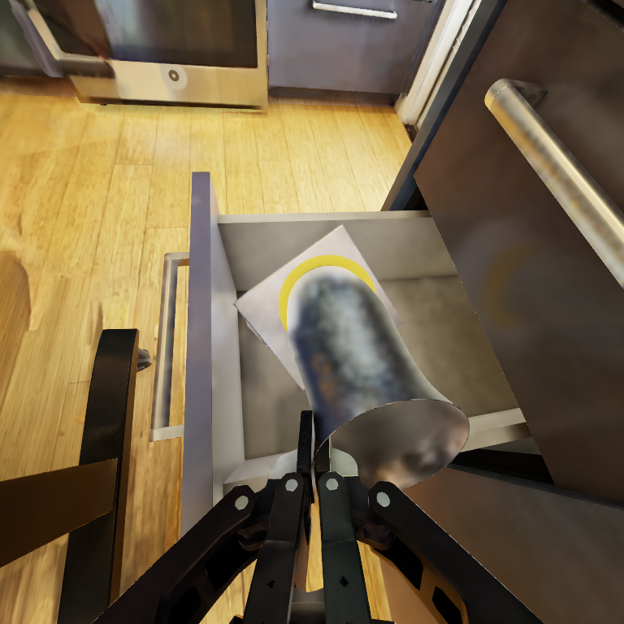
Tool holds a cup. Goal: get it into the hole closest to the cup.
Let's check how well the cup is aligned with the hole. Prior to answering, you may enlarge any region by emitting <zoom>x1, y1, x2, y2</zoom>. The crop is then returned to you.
<zoom>170, 160, 540, 530</zoom>
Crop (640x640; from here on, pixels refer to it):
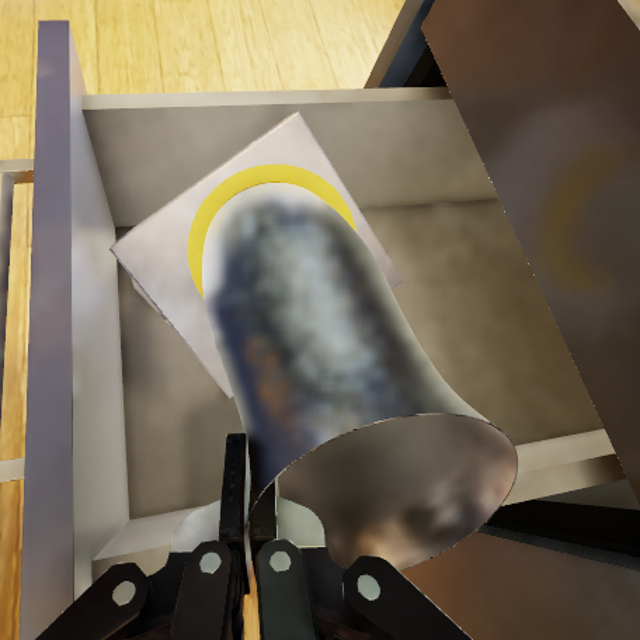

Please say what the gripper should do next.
Swing the cup's rear end 4.8 degrees left and 16.8 degrees toward the top of the picture, pivoting on its leading end. Shift the cup 0.37 cm right and 0.66 cm toward the bottom of the picture. Then guide it straight in.

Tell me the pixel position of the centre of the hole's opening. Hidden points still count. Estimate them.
(273, 251)

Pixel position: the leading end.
(270, 245)

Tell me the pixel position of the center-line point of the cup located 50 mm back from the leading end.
(291, 294)

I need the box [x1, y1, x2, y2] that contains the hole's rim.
[205, 182, 340, 315]

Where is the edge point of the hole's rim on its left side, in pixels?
(204, 252)

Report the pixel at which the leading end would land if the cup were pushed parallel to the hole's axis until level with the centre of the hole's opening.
(267, 241)

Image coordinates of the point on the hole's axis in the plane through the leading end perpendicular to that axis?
(276, 256)
